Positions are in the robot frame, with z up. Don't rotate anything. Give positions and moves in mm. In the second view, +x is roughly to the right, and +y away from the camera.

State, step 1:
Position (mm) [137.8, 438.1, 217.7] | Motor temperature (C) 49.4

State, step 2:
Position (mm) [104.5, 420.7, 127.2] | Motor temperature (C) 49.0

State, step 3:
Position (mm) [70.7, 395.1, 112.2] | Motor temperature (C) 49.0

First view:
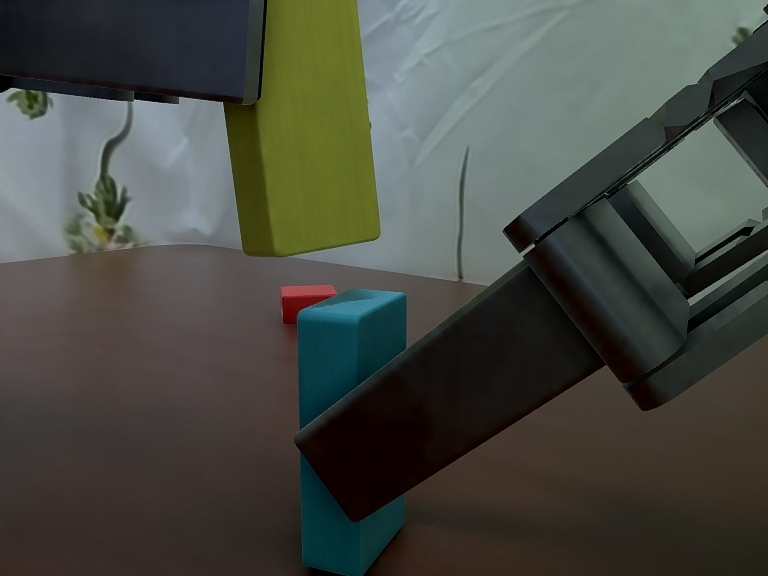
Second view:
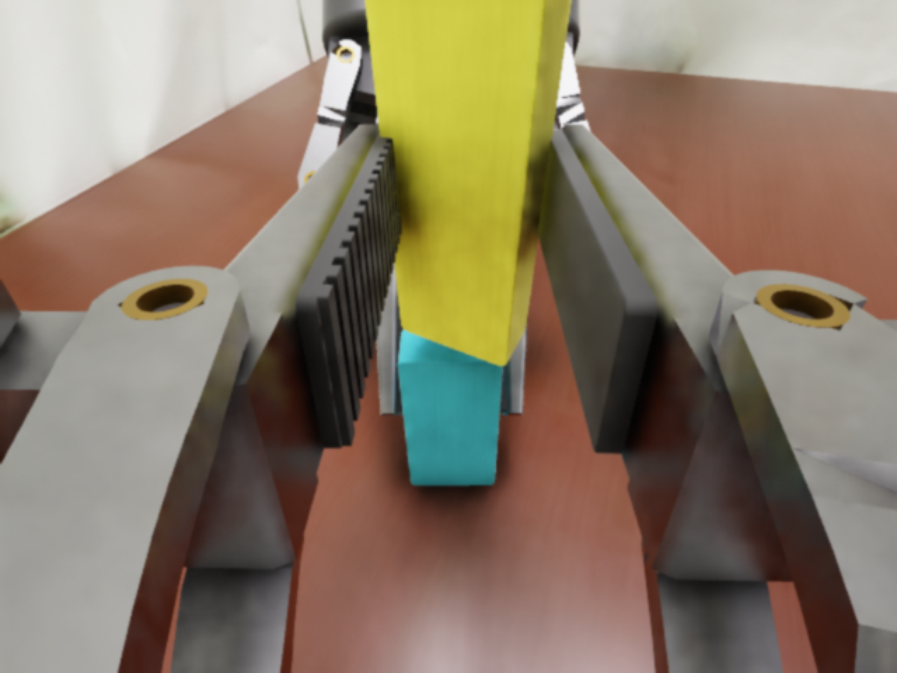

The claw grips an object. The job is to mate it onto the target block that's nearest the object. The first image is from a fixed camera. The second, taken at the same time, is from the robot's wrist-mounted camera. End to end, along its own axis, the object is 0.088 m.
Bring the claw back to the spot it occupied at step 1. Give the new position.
[137.8, 438.1, 217.7]

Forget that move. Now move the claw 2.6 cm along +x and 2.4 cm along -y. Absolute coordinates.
[96.7, 371.1, 112.2]

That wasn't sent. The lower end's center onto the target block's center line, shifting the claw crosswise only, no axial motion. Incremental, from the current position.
[-3.8, 7.8, 0.0]
